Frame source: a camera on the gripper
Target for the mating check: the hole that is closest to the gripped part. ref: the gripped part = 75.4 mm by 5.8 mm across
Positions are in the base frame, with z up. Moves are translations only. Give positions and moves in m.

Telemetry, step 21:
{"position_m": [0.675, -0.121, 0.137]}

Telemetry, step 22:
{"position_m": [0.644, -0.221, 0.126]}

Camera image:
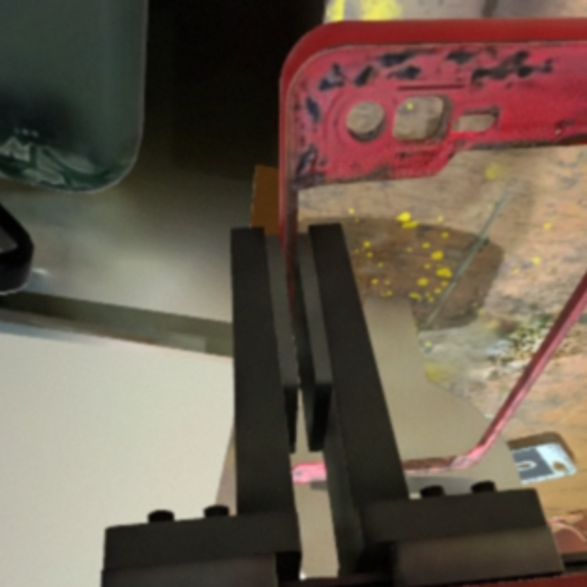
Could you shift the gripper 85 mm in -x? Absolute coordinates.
[0.559, -0.221, 0.126]
